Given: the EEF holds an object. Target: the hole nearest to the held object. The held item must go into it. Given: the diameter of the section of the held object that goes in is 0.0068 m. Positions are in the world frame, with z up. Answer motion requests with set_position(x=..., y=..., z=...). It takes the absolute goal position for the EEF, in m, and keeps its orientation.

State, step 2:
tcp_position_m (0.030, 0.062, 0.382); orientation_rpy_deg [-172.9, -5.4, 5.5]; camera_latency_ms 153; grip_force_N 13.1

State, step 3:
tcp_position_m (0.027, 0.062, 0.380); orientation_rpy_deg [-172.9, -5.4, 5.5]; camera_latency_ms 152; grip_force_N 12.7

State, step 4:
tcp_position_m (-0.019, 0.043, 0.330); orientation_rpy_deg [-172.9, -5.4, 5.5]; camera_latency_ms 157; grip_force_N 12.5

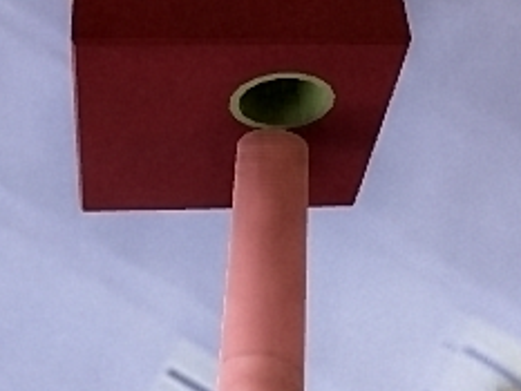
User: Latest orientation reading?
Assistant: [-172.9, -5.4, 5.5]
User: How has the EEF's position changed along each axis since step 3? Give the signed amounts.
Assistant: (-0.046, -0.019, -0.050)
